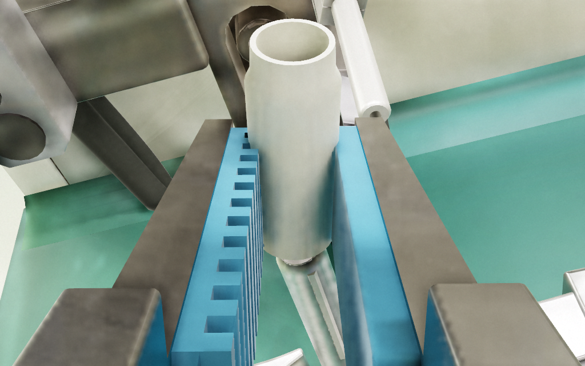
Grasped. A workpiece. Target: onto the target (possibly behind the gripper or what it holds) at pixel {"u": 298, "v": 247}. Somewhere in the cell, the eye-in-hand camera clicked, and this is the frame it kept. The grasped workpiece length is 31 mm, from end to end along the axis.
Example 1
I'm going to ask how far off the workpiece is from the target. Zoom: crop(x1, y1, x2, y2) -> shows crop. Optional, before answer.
crop(180, 30, 440, 290)
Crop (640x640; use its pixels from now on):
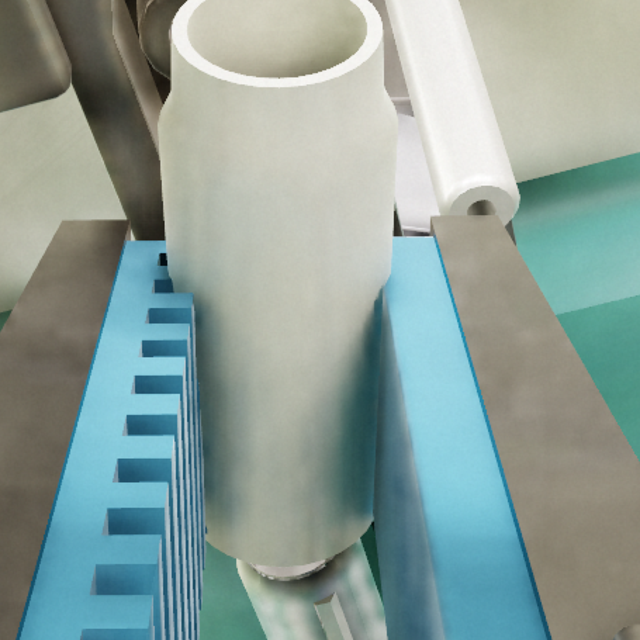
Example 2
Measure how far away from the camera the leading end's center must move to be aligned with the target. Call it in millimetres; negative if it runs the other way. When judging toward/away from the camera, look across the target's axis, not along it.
0.3
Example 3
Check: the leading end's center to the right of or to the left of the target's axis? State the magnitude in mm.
Right, 0.2 mm
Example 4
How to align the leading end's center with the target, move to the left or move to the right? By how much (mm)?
Left, 0.2 mm
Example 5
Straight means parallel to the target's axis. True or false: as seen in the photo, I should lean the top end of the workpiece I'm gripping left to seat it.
True
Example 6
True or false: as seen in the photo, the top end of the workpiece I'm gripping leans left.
False
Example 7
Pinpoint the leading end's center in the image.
(282,497)
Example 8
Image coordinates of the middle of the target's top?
(292,536)
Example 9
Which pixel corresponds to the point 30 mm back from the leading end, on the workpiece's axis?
(276,37)
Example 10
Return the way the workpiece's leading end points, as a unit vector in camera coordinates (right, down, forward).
[0.01, 0.72, 0.69]
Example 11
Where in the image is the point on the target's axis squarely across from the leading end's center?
(276,494)
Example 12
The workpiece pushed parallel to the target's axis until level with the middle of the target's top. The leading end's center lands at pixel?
(297,538)
